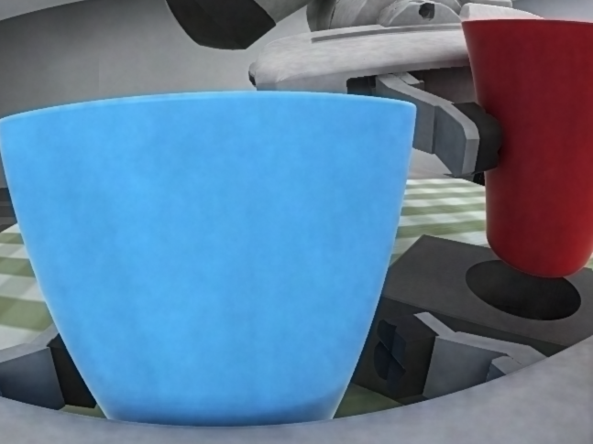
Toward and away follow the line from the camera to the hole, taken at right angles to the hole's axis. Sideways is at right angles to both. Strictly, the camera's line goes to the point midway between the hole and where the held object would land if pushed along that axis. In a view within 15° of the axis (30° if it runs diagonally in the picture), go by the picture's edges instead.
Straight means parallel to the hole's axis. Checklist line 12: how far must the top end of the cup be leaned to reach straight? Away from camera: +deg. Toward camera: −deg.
14.6°

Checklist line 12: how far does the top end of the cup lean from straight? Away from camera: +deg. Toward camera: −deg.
-14.6°

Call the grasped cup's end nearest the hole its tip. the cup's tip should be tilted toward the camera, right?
yes

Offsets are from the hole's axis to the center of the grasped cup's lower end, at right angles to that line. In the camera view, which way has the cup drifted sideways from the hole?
To the right

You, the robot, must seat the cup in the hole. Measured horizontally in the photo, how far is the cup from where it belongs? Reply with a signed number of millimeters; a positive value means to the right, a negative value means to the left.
+1.6 mm
